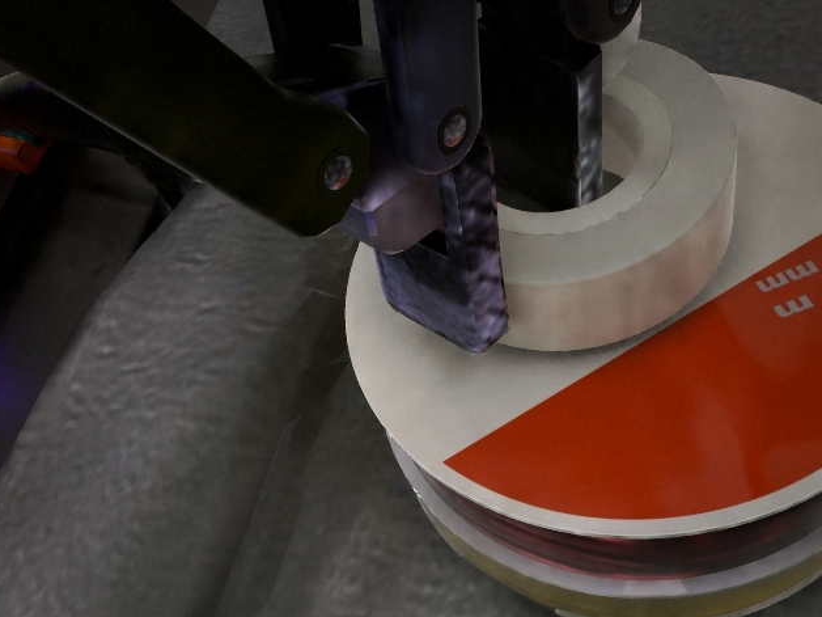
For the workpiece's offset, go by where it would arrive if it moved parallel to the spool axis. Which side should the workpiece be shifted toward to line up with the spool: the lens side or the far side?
the lens side
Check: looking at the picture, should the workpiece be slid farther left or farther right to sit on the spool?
Farther right
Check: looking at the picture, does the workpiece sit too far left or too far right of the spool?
Too far left
